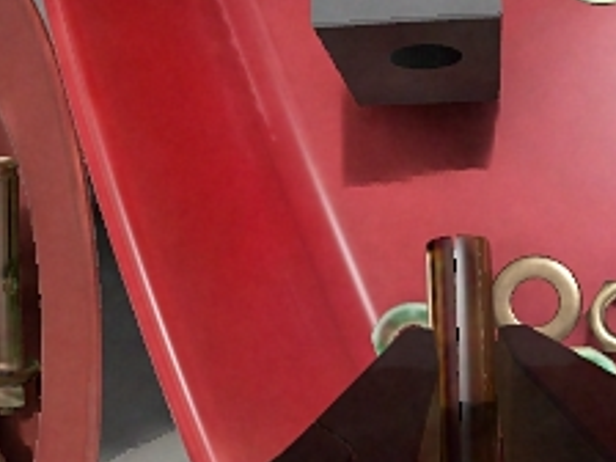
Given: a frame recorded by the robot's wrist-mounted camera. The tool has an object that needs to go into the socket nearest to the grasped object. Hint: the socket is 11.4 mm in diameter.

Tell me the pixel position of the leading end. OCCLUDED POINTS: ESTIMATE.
(457, 242)
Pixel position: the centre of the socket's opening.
(425, 57)
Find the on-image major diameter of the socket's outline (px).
75
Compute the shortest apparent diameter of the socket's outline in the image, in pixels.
25
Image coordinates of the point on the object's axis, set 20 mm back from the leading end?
(463, 381)
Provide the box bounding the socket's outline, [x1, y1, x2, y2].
[388, 44, 463, 69]
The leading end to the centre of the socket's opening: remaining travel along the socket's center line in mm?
28.4 mm
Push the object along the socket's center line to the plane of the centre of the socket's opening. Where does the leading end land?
(451, 55)
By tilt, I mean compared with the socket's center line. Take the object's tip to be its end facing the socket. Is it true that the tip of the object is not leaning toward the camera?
Yes
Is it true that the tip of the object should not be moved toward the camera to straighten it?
No
